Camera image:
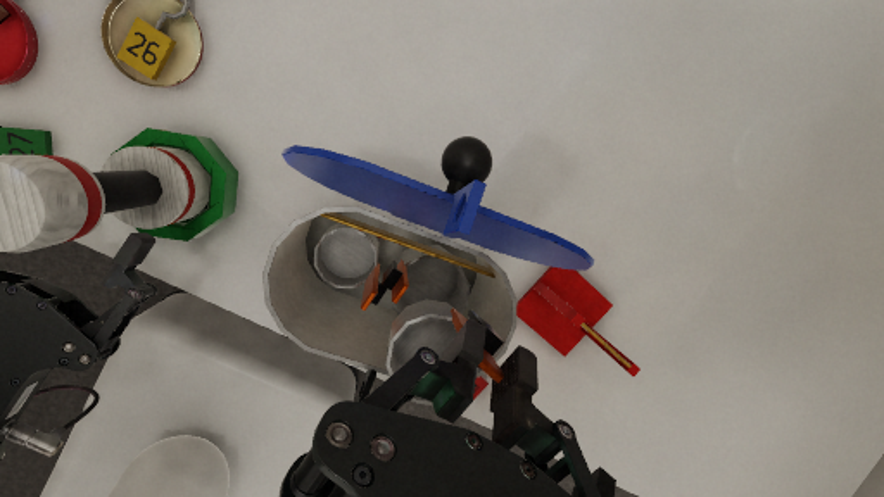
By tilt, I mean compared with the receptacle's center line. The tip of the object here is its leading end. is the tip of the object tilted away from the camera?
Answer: yes

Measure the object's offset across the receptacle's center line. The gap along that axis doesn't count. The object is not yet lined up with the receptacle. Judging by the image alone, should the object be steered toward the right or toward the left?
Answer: Toward the right

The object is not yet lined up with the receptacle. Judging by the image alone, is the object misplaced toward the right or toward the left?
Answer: Toward the left
